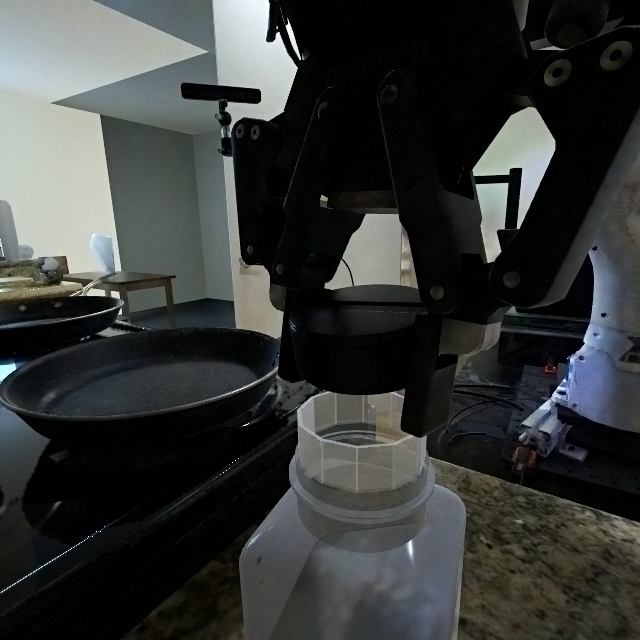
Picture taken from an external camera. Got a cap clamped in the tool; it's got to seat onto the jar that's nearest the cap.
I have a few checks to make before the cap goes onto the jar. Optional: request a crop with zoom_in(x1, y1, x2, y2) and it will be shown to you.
zoom_in(240, 320, 470, 550)
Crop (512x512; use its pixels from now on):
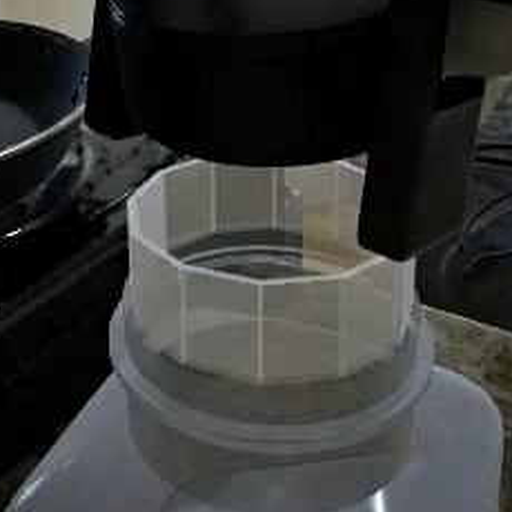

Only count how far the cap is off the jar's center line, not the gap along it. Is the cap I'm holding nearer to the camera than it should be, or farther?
It's farther than it should be.

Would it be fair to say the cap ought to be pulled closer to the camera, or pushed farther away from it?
pulled

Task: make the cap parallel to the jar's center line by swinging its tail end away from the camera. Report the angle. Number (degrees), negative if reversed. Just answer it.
8.9

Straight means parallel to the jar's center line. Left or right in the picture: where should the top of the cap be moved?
Right

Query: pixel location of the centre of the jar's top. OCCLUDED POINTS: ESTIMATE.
(268, 206)

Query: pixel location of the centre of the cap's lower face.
(283, 82)

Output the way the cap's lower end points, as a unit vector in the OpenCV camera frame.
[0.12, 0.92, 0.36]

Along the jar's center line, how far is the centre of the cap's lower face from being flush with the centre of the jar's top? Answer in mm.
18.6 mm

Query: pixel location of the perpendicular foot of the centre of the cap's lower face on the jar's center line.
(268, 98)

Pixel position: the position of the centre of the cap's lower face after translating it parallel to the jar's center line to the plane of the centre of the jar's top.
(282, 184)

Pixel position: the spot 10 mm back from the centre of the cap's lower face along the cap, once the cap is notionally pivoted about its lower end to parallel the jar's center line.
(283, 24)

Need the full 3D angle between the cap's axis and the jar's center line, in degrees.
10.0°
